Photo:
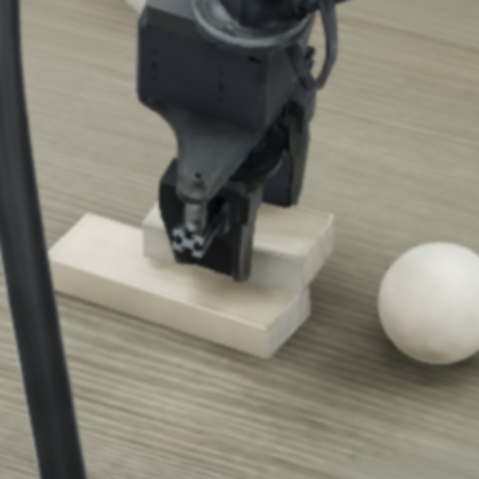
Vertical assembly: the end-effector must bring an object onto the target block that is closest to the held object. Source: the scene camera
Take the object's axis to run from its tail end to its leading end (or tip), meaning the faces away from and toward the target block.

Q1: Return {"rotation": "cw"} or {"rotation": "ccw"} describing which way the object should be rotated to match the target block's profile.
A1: {"rotation": "cw"}
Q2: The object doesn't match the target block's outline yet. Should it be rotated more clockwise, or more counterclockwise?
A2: It should be rotated more clockwise.
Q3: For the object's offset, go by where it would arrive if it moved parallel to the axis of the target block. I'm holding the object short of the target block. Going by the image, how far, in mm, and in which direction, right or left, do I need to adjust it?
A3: 22.3 mm, left
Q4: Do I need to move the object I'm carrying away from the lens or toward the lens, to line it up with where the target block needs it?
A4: I need to move it toward the lens.
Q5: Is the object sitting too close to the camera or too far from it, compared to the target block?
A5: Too far
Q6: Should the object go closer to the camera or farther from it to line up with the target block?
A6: Closer
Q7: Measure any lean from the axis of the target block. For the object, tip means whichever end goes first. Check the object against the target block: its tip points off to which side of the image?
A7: Left
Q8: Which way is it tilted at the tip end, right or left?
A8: left
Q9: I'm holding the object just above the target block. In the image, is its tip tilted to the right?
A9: No
